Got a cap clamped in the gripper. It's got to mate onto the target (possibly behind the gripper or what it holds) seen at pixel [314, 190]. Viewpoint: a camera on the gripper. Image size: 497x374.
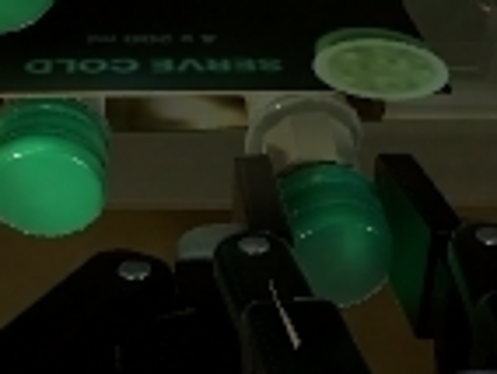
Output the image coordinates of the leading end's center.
(320, 210)
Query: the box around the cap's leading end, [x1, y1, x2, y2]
[259, 163, 379, 254]
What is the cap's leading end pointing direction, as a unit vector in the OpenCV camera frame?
[-0.03, -0.60, 0.80]
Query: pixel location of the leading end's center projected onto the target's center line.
(315, 196)
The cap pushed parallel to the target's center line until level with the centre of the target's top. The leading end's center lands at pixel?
(318, 205)
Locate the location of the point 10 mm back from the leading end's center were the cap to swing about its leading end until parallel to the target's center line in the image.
(327, 246)
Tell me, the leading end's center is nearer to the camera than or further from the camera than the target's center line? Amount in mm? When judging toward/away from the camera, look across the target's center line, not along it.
further, 4 mm
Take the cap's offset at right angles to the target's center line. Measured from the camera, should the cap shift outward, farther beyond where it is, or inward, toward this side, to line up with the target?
Inward
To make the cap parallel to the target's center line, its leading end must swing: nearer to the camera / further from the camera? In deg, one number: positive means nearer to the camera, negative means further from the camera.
3.4
